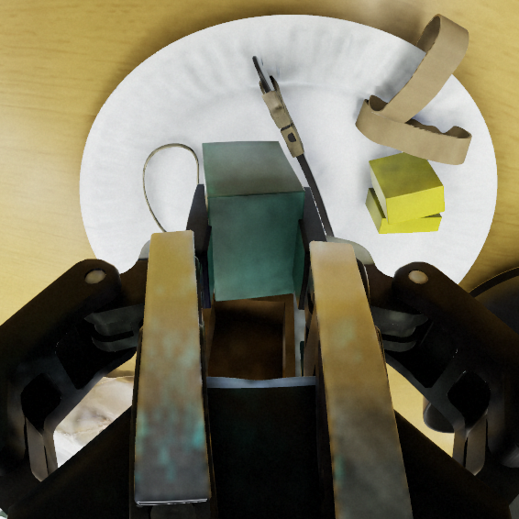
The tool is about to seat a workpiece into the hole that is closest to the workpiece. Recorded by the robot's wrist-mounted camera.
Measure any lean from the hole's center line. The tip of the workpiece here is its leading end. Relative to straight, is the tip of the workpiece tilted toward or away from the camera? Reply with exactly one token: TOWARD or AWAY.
TOWARD
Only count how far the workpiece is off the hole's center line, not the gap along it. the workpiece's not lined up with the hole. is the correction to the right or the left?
to the left
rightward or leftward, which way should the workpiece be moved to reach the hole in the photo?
leftward
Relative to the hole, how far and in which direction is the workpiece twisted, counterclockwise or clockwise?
It's twisted 12° counterclockwise.
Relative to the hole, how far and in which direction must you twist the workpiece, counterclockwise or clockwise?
Twist it 12° clockwise.
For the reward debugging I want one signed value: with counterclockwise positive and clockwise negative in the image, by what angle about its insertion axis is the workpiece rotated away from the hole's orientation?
12°
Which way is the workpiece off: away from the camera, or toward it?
away
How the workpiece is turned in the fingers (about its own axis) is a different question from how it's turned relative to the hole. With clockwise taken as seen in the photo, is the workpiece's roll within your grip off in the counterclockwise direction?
Yes
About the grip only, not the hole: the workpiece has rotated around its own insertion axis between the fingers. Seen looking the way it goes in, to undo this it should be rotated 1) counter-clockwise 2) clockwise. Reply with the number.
2
